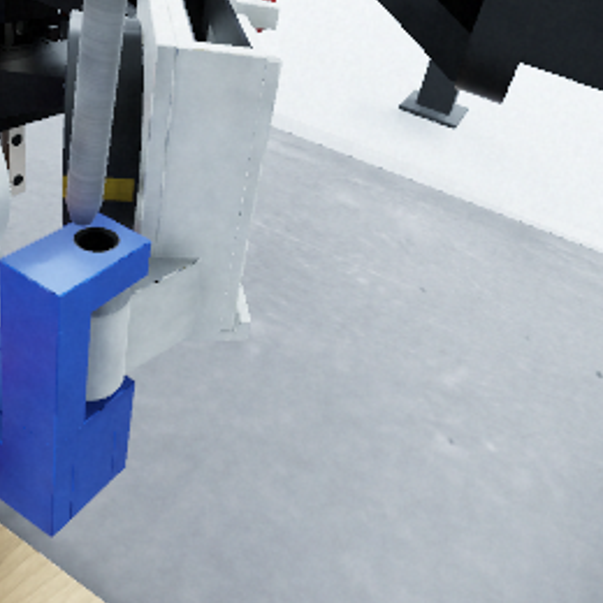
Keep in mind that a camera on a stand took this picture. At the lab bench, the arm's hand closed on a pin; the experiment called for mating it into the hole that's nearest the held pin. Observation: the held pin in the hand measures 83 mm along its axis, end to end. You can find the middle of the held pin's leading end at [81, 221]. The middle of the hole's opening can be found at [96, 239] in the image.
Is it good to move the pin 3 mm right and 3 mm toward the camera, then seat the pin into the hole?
Not yet. Swing the pin's top 3 degrees left and 2 degrees away from the camera, pivoting on its bottom. Then make that move, and guide it straight in.

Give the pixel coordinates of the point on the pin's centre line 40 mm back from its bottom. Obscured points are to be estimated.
[101, 37]

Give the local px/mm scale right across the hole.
5.1

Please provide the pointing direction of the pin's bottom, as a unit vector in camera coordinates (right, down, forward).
[-0.27, 0.80, 0.53]

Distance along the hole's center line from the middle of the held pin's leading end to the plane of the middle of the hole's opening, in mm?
3 mm

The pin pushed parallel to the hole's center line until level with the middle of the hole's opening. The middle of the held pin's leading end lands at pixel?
[81, 232]
